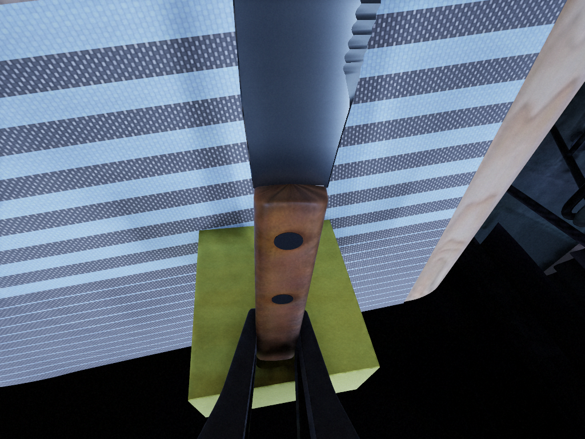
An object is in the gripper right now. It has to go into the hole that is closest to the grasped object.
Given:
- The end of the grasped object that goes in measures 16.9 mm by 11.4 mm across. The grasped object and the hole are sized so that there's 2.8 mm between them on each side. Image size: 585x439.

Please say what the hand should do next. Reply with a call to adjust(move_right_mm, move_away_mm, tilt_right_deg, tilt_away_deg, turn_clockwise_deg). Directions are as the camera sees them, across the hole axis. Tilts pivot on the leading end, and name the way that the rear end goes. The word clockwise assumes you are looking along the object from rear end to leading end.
adjust(1.5, 1.9, 0, 1, -6)
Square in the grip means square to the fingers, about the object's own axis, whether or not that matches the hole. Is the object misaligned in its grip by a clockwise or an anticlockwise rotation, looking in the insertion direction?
Anticlockwise
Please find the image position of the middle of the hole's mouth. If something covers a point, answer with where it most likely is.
(278, 346)
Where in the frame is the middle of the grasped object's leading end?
(274, 348)
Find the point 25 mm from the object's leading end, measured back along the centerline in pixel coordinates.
(276, 327)
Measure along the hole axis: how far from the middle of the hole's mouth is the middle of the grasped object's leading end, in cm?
0.39 cm
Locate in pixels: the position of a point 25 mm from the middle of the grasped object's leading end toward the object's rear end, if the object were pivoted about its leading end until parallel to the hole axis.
(276, 326)
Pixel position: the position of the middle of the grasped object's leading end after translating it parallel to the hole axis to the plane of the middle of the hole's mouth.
(274, 350)
